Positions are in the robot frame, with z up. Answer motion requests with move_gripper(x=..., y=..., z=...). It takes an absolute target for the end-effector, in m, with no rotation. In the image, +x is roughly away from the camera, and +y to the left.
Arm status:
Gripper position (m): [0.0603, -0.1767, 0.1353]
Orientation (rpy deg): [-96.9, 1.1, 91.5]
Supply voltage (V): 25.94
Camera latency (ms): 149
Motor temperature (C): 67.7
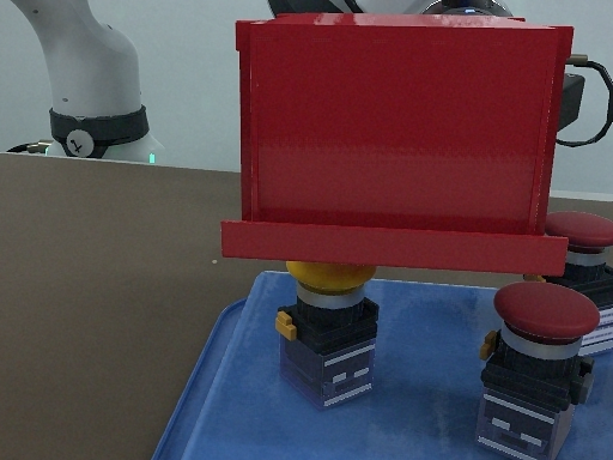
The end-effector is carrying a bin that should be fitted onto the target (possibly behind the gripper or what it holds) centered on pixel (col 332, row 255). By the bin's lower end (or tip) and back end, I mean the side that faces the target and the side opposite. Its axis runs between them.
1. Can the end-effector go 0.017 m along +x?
move_gripper(x=0.0773, y=-0.1767, z=0.1353)
